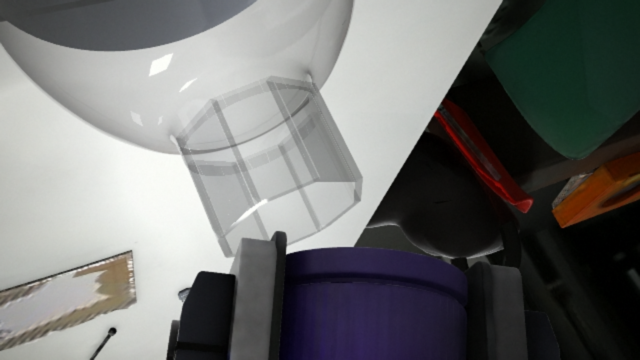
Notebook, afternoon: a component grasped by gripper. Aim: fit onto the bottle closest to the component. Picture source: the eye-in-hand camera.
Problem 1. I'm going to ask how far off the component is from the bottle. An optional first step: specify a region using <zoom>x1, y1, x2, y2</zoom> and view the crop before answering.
<zoom>140, 0, 500, 360</zoom>
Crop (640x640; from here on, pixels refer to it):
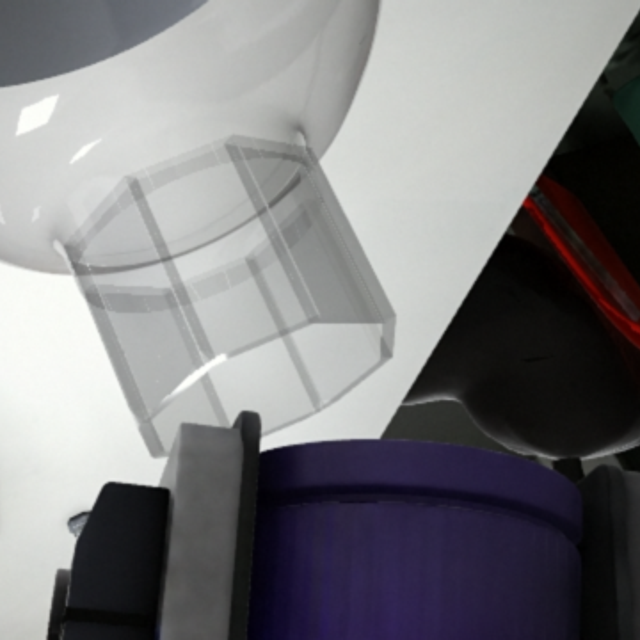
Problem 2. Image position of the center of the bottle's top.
(272, 389)
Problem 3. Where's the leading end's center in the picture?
(400, 491)
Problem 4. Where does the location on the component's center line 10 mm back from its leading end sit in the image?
(395, 604)
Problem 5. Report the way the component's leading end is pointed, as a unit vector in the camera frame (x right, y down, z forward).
[0.06, -0.92, 0.38]
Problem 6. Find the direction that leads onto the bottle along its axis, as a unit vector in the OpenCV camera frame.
[-0.40, -0.84, 0.37]
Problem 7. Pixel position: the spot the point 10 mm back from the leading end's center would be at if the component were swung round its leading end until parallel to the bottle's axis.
(449, 594)
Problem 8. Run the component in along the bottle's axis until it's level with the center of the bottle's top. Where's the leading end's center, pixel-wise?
(337, 361)
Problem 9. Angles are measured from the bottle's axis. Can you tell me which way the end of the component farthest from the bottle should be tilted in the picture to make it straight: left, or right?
Right
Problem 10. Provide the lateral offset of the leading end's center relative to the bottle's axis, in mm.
6.6
